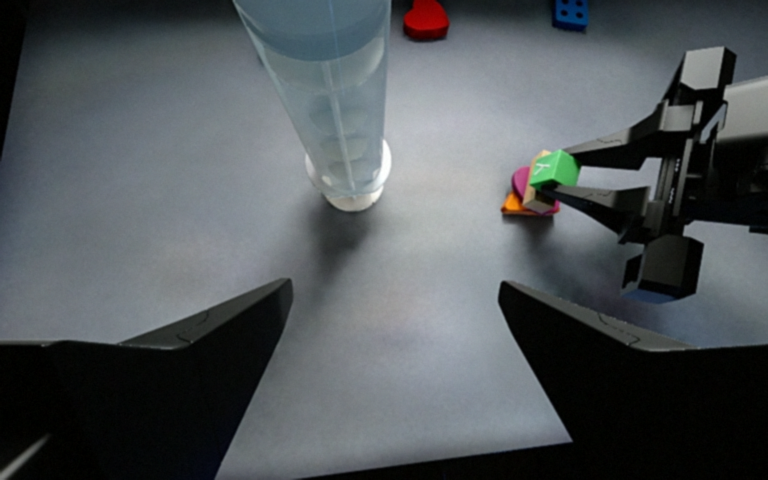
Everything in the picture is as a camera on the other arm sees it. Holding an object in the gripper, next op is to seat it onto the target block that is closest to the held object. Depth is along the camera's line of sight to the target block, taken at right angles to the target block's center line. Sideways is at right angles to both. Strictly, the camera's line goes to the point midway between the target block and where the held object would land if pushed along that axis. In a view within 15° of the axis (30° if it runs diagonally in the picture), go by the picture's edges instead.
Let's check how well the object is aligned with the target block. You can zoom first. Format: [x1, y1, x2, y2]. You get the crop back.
[490, 100, 610, 220]
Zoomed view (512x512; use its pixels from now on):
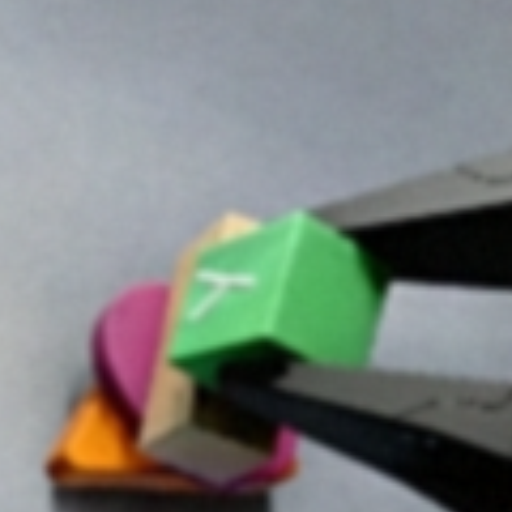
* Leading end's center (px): (226, 332)
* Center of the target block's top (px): (253, 332)
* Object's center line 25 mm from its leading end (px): (328, 303)
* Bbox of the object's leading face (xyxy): [162, 248, 286, 414]
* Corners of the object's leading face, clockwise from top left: (197, 248), (286, 301), (253, 414), (162, 364)
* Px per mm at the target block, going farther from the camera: 3.7
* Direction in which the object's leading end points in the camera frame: [-0.28, 0.02, 0.96]
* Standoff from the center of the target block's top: 9.0 mm
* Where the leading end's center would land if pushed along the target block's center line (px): (202, 348)
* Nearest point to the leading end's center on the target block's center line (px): (278, 315)
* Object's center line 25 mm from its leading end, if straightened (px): (300, 281)

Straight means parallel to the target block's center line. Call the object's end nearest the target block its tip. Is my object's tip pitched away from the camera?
No.

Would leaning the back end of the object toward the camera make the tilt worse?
No

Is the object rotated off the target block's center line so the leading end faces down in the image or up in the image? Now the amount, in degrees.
Up, 16.5 degrees

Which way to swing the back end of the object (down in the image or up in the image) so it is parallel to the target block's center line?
Up

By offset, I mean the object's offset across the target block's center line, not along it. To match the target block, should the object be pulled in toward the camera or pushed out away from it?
Pushed out

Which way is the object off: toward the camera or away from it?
Toward the camera, 13.2 mm.

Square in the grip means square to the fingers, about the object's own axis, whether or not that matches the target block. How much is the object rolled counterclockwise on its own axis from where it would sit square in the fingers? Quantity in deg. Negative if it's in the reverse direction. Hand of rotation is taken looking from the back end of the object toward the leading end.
-1.6
